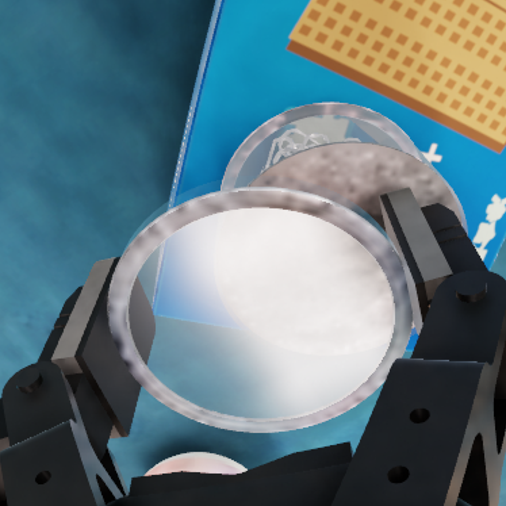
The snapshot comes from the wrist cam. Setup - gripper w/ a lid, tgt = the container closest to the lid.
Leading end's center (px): (260, 309)
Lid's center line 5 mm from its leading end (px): (260, 324)
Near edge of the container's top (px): (323, 141)
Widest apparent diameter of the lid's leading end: 293 px
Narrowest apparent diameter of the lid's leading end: 237 px
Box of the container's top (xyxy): [213, 139, 465, 357]
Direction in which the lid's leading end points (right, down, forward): [-0.07, -0.38, 0.92]
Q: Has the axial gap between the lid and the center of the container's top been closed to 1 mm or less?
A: No
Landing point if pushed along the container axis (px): (256, 268)
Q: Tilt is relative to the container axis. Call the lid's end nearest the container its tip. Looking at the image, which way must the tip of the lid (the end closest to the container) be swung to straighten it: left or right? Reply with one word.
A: left
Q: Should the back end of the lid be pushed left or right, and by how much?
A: Right, 3.1°
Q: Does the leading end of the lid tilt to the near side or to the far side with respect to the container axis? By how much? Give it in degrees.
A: 1.3° to the far side
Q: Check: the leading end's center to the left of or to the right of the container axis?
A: Left
